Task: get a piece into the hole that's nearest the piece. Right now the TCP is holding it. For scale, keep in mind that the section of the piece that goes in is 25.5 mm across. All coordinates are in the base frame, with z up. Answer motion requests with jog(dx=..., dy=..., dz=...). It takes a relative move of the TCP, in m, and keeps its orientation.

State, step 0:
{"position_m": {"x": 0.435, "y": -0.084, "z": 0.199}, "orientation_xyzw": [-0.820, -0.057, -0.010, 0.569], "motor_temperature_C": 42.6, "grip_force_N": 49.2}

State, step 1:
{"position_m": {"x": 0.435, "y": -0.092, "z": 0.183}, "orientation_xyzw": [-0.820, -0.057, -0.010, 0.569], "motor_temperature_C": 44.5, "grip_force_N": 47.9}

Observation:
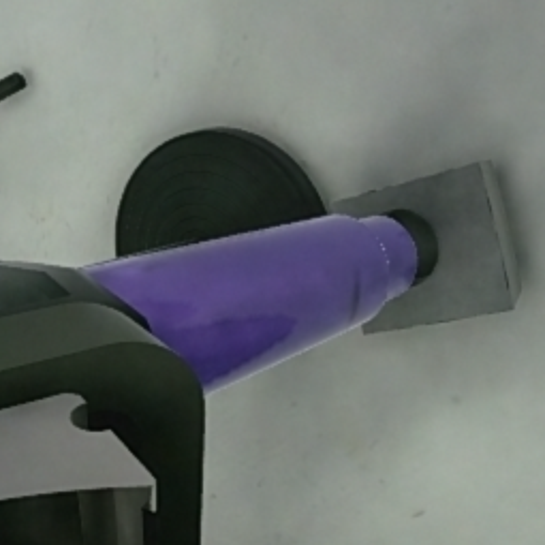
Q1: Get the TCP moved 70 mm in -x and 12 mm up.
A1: jog(dx=-0.070, dy=0.000, dz=0.012)

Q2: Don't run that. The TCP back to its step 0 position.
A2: jog(dx=0.000, dy=0.008, dz=0.016)
